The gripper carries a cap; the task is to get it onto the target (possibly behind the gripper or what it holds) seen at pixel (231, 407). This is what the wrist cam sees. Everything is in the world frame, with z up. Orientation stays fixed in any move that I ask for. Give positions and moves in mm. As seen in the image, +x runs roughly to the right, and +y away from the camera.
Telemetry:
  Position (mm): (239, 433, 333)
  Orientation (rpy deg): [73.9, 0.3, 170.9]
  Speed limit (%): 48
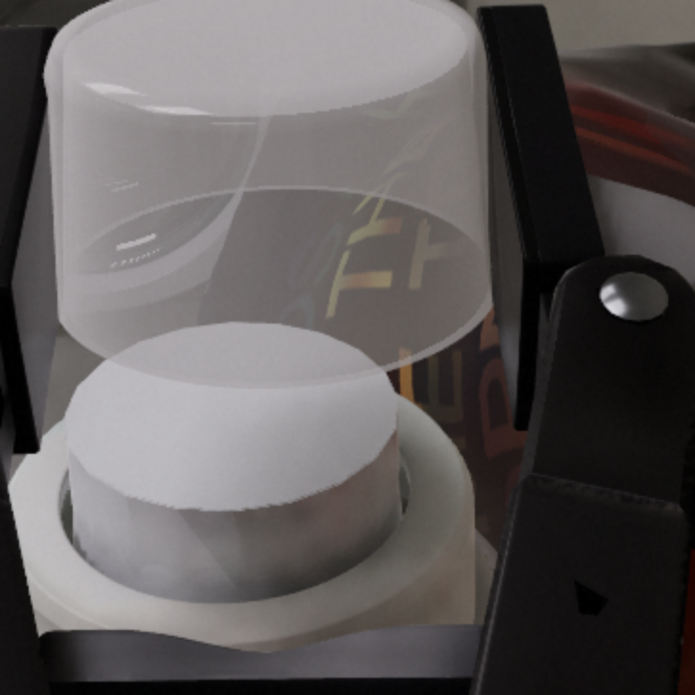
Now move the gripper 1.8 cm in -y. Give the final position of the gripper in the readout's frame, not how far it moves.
(239, 415, 333)
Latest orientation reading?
[73.9, 0.3, 170.9]
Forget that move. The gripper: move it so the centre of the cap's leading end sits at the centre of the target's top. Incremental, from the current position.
(-3, 22, -29)
